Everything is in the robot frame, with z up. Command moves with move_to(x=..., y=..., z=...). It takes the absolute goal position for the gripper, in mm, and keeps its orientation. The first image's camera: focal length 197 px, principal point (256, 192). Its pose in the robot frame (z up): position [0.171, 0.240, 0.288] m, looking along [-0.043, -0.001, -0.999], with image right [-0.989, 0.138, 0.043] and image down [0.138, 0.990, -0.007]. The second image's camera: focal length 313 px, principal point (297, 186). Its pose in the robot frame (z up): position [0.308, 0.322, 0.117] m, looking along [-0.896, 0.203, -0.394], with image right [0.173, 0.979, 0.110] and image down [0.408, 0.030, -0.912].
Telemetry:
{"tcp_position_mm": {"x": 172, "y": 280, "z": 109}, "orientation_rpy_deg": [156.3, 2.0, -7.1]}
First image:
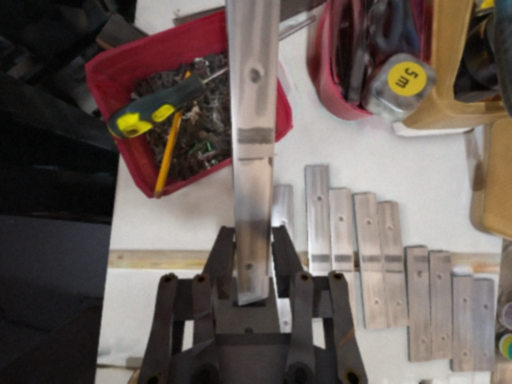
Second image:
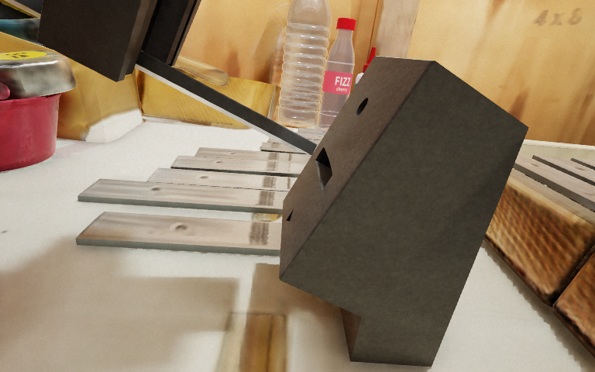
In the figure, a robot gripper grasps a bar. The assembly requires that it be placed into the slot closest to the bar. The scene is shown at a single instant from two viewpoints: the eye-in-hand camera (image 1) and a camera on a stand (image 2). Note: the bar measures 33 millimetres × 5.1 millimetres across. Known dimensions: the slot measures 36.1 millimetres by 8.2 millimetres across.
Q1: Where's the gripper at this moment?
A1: {"x": 172, "y": 280, "z": 109}
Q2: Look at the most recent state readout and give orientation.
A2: [156.3, 2.0, -7.1]
